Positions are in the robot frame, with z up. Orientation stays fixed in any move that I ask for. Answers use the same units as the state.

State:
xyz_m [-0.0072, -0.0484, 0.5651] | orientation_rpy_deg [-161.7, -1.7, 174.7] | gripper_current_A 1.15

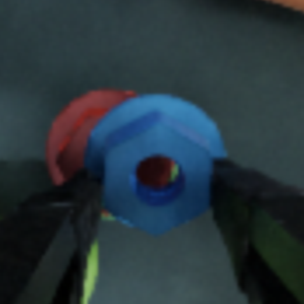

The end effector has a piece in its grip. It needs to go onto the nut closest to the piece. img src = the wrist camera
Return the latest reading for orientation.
[-161.7, -1.7, 174.7]
